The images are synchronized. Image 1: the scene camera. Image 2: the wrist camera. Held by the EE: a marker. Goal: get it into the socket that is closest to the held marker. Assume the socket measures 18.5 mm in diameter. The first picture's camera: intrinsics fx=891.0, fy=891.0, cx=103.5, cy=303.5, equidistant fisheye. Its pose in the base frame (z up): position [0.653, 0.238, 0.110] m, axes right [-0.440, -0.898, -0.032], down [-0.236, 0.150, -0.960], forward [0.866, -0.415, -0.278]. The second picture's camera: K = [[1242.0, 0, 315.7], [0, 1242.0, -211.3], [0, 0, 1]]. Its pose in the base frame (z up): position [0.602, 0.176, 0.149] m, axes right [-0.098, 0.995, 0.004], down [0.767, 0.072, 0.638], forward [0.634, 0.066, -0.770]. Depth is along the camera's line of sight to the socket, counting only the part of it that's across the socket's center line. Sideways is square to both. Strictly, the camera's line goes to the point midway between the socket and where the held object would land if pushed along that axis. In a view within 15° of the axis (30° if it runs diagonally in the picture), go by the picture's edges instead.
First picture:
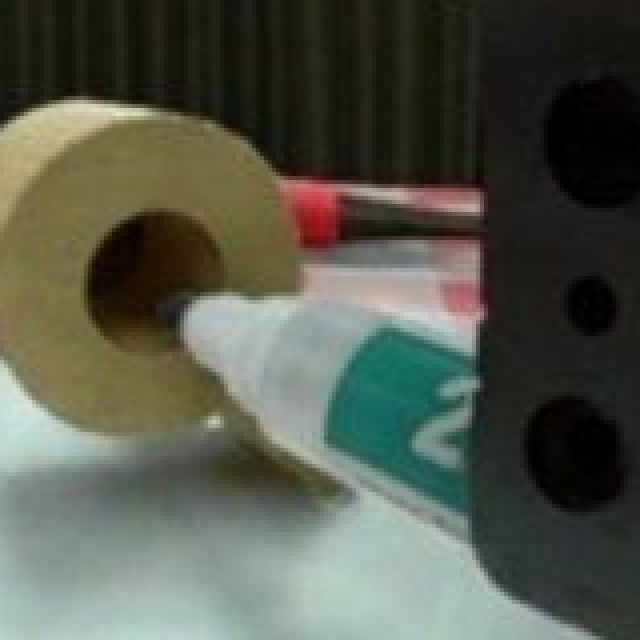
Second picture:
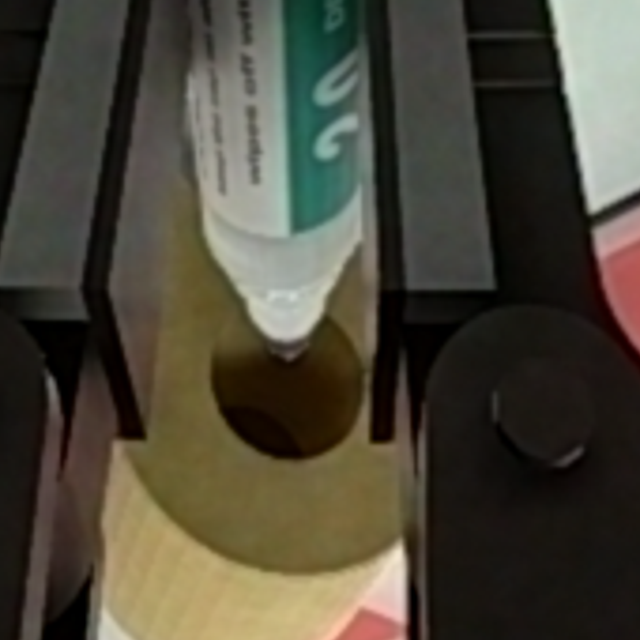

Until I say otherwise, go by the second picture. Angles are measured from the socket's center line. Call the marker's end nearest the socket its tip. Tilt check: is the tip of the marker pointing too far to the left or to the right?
right
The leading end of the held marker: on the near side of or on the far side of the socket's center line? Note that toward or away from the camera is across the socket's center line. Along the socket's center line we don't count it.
Far side
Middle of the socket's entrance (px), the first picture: [156, 284]
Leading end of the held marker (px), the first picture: [160, 304]
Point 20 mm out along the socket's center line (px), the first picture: [228, 330]
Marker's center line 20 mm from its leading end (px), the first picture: [270, 353]
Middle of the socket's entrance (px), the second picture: [288, 376]
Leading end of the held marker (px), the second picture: [288, 353]
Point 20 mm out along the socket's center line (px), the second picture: [330, 289]
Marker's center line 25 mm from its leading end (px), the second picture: [283, 227]
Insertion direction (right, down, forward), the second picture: [-0.23, 0.75, 0.62]
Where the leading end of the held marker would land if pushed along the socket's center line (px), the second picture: [287, 355]
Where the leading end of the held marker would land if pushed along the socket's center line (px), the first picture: [158, 303]
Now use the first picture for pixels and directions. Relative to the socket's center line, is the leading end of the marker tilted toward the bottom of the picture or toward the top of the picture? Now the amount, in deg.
1.9° up
